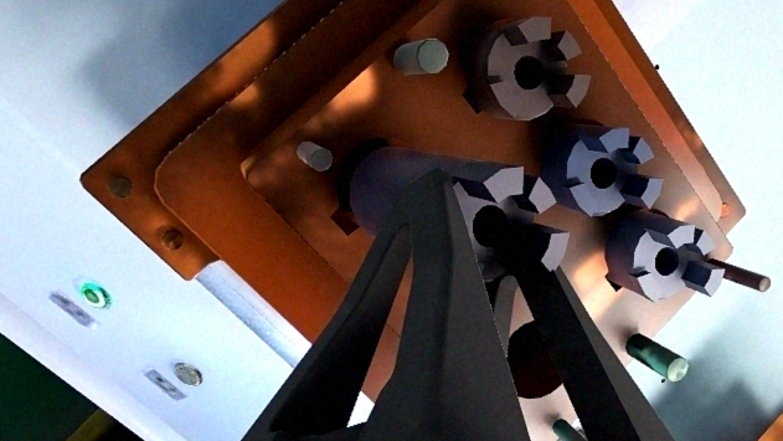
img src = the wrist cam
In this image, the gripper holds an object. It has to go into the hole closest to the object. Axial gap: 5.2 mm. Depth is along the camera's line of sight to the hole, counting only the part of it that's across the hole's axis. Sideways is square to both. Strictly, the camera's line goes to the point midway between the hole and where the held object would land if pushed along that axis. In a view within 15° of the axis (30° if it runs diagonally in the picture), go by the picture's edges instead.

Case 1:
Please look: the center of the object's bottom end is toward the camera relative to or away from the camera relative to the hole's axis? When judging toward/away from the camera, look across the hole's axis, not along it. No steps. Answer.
Away

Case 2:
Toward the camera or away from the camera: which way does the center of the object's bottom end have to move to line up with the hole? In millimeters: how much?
Toward, 2 mm

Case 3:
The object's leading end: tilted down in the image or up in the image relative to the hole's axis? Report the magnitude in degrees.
Down, 5.4 deg

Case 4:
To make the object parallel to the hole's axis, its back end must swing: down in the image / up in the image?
Down

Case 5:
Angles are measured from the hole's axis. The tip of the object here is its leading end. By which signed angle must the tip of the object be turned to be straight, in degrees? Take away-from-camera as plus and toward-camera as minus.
+8.9°

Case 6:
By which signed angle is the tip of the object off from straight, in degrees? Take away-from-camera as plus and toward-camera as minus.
-8.9°

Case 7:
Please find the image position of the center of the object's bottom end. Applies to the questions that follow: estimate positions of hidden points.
(391, 193)

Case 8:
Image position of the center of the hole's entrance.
(378, 189)

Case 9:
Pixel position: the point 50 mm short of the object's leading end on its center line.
(485, 222)

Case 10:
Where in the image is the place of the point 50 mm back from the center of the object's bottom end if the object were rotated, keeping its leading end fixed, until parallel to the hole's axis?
(450, 226)

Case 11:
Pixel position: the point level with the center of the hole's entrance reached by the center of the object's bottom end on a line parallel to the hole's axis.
(386, 190)
